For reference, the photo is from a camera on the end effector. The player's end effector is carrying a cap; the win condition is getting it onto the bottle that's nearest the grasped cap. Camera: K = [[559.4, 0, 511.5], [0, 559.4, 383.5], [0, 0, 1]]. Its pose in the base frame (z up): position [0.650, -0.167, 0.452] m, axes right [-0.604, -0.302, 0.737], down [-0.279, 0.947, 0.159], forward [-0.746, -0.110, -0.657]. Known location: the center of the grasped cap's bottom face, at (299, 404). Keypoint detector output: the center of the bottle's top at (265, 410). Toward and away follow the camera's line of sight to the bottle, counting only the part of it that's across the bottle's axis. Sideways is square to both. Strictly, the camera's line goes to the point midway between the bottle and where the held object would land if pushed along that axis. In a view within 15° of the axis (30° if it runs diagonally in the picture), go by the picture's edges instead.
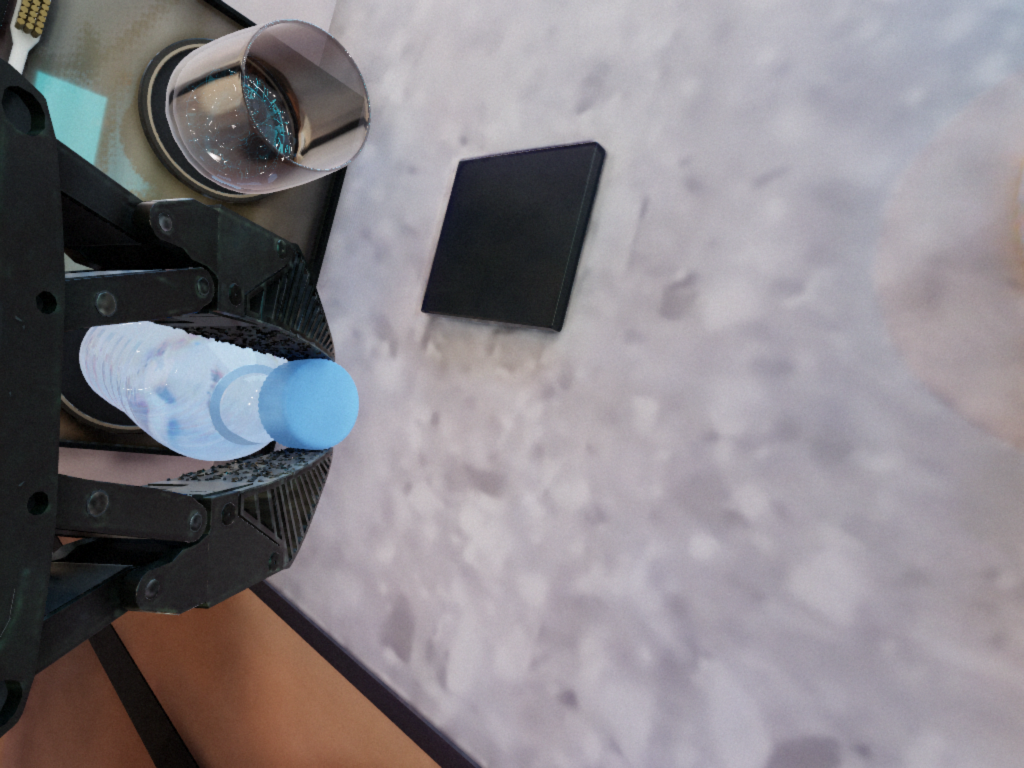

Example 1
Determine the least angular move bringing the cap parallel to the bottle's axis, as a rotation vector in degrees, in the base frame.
[-12, 3, 0]
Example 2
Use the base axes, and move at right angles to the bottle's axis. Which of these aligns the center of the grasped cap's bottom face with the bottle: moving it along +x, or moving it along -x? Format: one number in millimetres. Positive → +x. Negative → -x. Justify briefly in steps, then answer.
Move toward the bottom of the picture ≈ 6.4 mm, along [0.11, 0.99, 0.00]
Move to the far side ≈ 3.0 mm, along [-0.99, 0.11, 0.00]
x: 6.4 × 0.11 + 3.0 × -0.99 = -2.3 mm
Answer: -2.3
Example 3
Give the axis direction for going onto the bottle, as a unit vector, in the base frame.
[0.00, 0.00, -1.00]
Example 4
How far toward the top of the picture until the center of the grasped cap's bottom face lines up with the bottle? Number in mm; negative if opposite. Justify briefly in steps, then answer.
Leading end at (299, 404), bottle at (265, 410)
Gap along the axis ≈ 25.5 mm
Pushed straight on, it lands at (266, 391)
Its miss has a component of 17.4 px toward the top of the picture
Scale that way ≈ 2.72 px/mm
Offset = 17.4 / 2.72 = 6.4 mm
Answer: -6.4
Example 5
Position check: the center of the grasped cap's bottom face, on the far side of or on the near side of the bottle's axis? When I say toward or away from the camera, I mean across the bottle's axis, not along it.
near side
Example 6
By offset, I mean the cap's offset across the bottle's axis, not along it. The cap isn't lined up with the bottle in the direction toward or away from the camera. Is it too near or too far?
Too near
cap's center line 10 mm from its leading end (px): (317, 404)
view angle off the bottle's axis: 27 degrees
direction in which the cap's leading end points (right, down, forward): [-0.82, 0.02, 0.57]
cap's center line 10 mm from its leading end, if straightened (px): (313, 409)
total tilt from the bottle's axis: 12 degrees
